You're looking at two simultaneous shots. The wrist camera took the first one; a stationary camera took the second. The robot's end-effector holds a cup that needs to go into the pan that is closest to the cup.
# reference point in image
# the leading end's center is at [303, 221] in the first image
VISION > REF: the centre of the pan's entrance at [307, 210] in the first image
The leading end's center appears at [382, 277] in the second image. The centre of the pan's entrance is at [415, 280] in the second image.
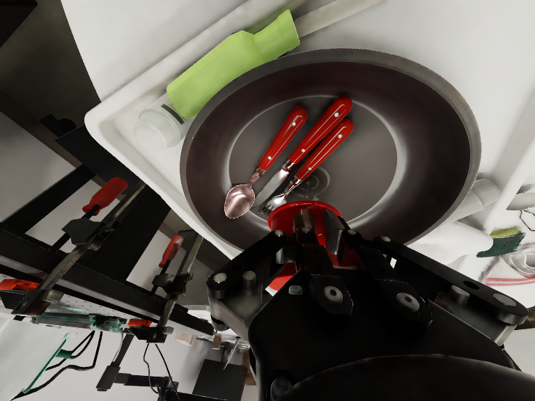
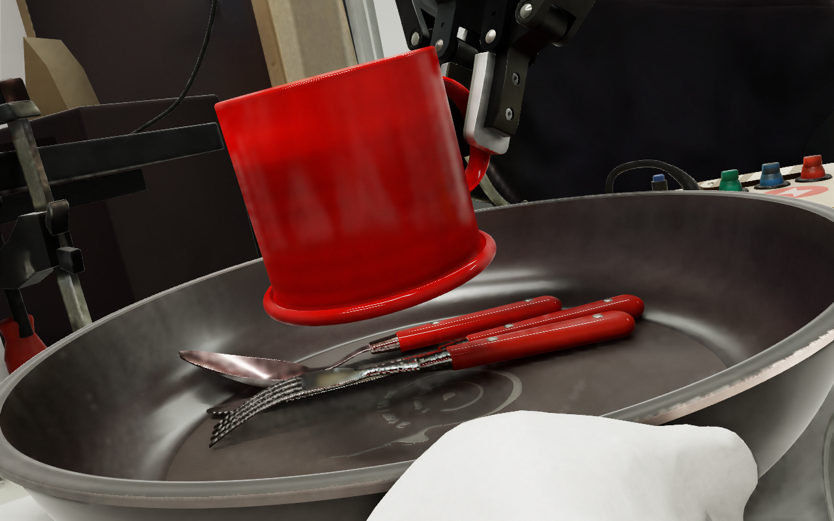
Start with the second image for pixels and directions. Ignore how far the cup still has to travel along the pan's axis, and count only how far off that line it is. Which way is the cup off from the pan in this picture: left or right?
left

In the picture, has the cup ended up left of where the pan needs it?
Yes

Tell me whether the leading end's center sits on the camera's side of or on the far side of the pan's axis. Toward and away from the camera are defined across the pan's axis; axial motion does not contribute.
Camera's side

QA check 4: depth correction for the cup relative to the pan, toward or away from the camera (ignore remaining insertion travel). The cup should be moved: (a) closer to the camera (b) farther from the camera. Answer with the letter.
b

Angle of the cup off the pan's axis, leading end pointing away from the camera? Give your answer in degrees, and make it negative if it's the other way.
5
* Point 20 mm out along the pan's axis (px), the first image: [307, 223]
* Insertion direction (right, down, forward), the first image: [0.11, -0.72, 0.69]
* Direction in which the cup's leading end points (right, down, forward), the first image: [0.08, -0.78, 0.61]
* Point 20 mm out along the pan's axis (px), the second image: [406, 232]
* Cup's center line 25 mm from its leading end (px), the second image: [364, 217]
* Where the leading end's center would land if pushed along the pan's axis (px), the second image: [384, 290]
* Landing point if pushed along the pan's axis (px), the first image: [303, 217]

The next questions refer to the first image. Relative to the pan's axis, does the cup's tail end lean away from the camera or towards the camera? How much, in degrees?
6 degrees away

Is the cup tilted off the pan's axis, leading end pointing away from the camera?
No
